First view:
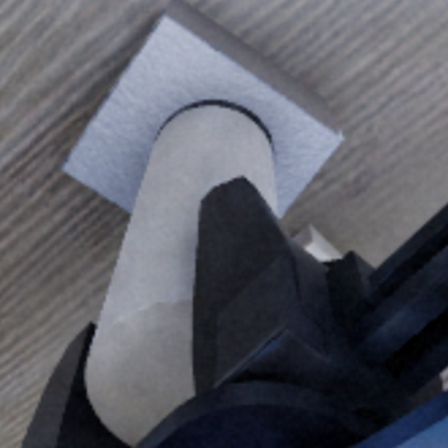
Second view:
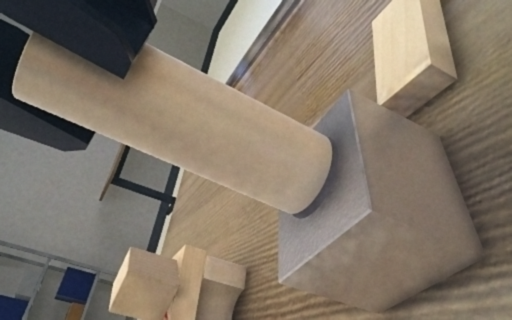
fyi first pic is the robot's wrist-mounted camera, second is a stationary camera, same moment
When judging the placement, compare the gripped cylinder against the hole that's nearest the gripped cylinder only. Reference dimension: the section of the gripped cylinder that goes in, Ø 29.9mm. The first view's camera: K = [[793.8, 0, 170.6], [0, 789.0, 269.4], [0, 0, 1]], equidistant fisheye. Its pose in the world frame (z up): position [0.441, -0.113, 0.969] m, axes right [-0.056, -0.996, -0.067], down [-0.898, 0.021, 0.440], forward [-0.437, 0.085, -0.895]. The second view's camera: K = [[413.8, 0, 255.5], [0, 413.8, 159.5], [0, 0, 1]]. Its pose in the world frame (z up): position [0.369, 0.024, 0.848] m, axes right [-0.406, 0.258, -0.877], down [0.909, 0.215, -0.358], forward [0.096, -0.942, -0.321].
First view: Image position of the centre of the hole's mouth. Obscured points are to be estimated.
x=213, y=159

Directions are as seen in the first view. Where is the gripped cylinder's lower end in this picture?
x=212, y=163

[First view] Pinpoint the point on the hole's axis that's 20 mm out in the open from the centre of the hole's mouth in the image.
x=212, y=186

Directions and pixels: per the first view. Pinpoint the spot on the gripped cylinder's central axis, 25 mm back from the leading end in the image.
x=207, y=205

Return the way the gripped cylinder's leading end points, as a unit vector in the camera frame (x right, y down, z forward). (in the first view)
[0.09, -0.48, 0.87]

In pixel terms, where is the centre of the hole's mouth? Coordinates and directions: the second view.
x=311, y=177

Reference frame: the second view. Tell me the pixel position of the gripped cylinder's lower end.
x=304, y=173

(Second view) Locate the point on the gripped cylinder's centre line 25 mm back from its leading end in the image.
x=243, y=144

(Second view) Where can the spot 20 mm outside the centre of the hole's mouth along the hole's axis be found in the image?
x=262, y=156

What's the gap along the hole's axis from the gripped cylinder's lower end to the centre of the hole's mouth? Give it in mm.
3 mm

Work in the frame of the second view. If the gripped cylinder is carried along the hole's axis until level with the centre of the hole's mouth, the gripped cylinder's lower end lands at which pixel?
x=312, y=176

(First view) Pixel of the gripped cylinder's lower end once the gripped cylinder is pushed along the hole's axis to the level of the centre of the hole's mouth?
x=212, y=159

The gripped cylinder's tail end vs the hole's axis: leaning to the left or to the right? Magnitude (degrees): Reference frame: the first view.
Left, 1 degree

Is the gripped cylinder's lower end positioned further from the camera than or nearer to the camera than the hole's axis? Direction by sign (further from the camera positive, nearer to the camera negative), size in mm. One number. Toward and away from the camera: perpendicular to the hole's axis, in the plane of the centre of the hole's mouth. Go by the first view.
0

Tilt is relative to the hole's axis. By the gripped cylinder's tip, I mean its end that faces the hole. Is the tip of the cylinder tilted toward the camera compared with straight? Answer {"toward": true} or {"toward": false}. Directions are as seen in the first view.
{"toward": true}

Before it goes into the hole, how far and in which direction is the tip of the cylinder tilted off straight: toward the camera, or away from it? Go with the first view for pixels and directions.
3° toward the camera
